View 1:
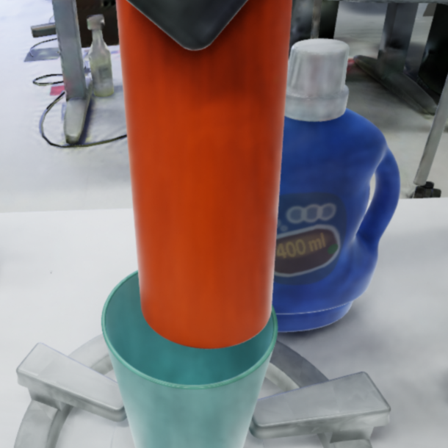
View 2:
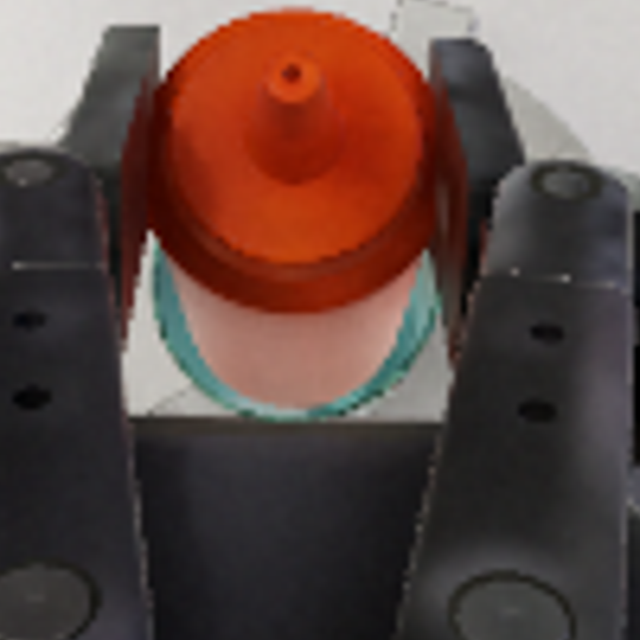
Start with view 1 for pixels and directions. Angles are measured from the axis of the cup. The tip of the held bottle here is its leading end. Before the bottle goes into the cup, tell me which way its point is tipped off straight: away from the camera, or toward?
Toward
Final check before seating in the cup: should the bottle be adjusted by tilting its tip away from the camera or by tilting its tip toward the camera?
It should be adjusted by tilting its tip 6° away from the camera.
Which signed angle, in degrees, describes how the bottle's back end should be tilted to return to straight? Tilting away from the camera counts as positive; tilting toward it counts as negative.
-6°
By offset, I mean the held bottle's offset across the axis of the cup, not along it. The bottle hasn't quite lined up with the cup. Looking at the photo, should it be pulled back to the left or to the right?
It should be pulled back to the left.
